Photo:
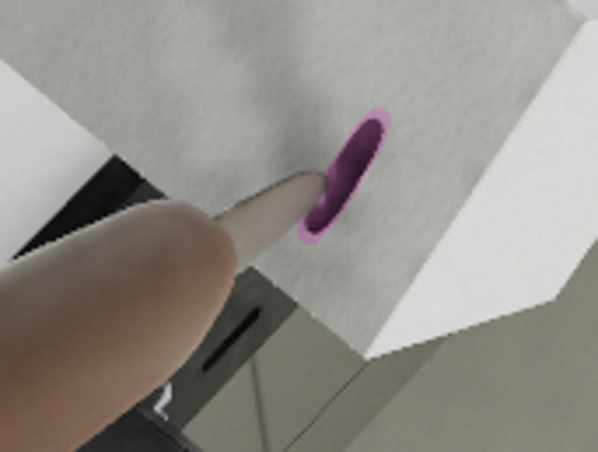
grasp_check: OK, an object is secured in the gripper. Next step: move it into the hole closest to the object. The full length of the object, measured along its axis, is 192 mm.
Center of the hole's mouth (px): (343, 176)
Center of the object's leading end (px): (322, 189)
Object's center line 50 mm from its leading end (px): (143, 298)
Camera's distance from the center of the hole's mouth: 25.8 cm
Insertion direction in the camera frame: [0.49, -0.14, 0.86]
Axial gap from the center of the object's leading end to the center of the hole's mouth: 0.1 mm
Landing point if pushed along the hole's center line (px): (322, 189)
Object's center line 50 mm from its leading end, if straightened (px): (60, 237)
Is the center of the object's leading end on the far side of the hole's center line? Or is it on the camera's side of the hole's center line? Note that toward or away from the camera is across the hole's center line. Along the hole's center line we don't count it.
Far side
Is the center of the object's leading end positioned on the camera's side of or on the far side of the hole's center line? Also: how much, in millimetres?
Far side, 2.5 mm
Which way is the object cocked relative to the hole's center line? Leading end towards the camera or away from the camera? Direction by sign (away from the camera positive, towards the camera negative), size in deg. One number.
7
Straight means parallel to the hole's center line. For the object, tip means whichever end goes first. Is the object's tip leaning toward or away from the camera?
It's leaning away from the camera.
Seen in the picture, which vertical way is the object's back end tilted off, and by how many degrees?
Down, 7°
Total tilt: 10°
